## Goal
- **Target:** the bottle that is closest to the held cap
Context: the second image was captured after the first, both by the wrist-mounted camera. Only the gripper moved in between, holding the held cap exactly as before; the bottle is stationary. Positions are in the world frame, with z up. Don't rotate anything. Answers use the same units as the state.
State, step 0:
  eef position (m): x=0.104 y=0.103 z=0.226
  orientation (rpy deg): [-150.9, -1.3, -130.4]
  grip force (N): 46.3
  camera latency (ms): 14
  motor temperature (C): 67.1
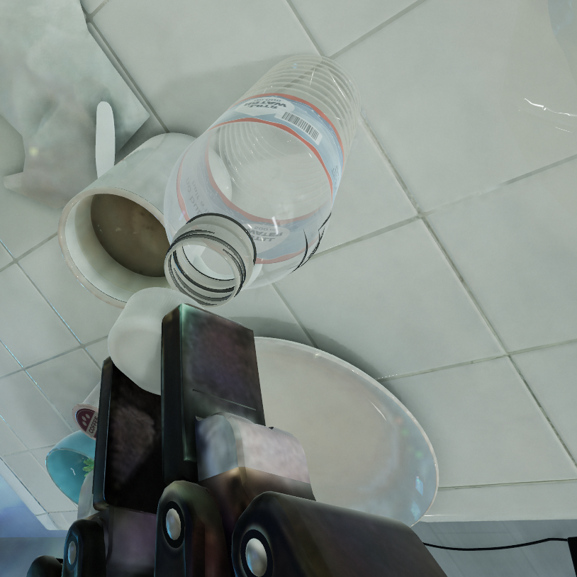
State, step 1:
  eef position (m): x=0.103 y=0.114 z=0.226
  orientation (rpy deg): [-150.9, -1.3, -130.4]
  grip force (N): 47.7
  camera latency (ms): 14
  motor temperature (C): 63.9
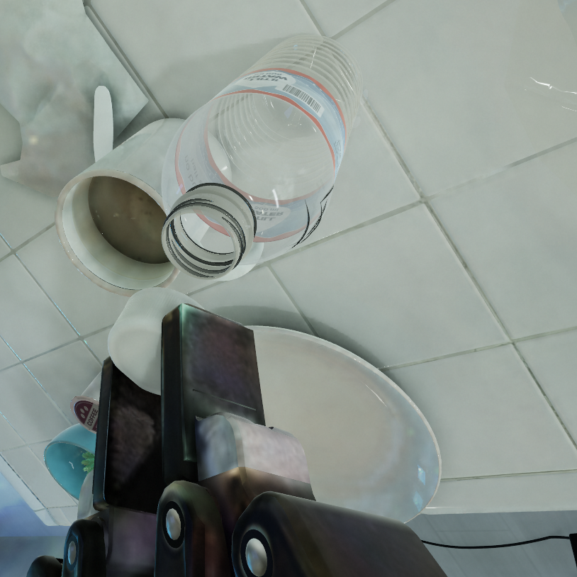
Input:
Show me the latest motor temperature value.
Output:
63.9 C
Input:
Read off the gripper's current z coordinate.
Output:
0.226 m
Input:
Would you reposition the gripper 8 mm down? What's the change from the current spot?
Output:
x=0.000 y=0.000 z=-0.008
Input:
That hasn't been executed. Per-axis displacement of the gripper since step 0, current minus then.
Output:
x=-0.001 y=0.011 z=0.000
